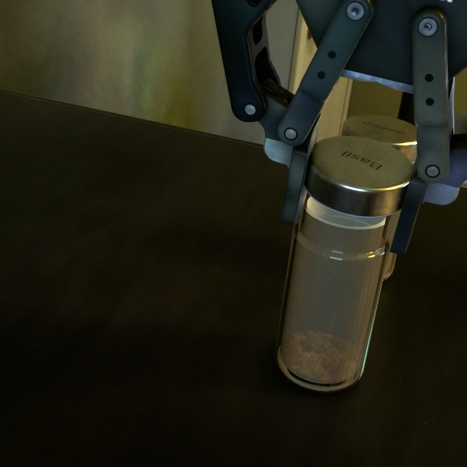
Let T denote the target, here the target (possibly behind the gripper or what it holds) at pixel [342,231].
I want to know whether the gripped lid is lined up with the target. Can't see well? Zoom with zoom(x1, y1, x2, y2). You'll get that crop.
zoom(250, 140, 440, 330)
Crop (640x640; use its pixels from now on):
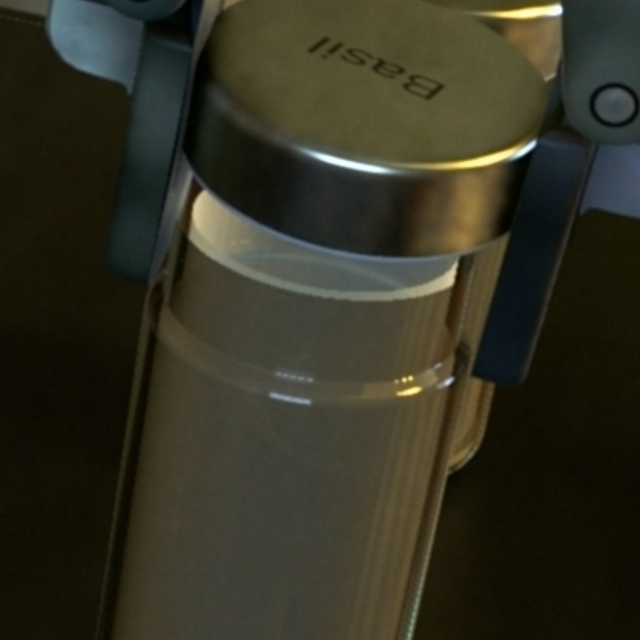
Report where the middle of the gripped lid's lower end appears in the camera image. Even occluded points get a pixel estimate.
[354, 163]
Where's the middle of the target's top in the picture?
[311, 308]
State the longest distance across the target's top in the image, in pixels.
323
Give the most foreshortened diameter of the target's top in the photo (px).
146
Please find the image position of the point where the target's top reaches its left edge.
[152, 280]
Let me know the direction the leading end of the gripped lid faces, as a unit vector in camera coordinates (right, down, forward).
[-0.10, 0.81, 0.58]
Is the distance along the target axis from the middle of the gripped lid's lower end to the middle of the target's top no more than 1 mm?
No
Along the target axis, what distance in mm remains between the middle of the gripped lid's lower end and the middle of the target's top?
26.2 mm
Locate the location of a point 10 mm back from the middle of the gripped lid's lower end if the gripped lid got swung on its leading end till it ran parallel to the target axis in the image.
[367, 91]
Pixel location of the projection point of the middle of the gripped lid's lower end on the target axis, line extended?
[343, 130]
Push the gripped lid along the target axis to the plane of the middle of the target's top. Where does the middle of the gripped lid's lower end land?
[320, 345]
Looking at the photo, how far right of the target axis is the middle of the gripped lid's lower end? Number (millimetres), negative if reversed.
2.1
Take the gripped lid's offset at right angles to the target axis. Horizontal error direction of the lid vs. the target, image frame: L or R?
R
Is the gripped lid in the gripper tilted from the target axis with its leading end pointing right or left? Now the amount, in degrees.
2° left
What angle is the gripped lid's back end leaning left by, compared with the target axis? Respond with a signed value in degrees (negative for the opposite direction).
-2
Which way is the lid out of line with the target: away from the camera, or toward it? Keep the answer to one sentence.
It is out of line toward the camera.
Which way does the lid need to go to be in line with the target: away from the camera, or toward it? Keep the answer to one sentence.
It needs to go away from the camera.
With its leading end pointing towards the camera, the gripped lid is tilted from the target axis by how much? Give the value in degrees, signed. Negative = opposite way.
-6
